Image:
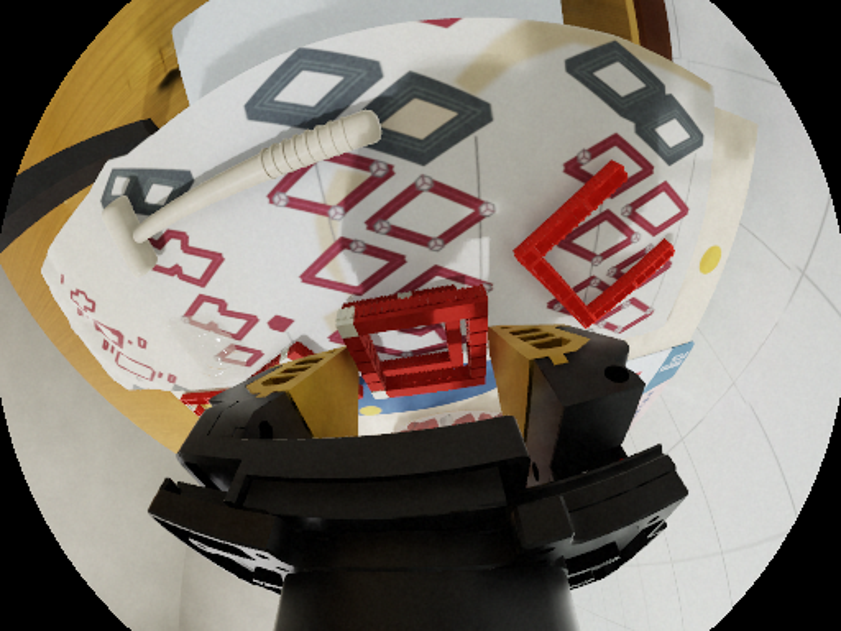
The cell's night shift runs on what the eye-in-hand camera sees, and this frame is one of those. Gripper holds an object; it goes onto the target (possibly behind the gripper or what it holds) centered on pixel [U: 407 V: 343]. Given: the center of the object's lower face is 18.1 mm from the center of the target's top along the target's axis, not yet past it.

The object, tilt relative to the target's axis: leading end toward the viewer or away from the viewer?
toward

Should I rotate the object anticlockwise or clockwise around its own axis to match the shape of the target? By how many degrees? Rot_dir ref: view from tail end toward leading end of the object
anticlockwise, 0.9°

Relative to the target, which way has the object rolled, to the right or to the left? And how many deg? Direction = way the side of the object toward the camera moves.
right, 0.9°

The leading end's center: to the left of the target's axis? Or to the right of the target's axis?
right

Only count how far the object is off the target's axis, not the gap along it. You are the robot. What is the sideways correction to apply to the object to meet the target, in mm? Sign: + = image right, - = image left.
-6 mm

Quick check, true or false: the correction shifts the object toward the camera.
False
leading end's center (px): (420, 345)
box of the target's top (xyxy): [339, 294, 464, 380]
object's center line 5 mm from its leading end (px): (420, 354)
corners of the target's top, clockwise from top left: (339, 314), (457, 294), (464, 367), (371, 380)
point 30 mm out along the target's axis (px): (409, 391)
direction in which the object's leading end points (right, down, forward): [-0.05, -0.71, 0.71]
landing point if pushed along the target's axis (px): (418, 317)
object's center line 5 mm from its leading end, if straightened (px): (420, 354)
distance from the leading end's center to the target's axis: 19 mm
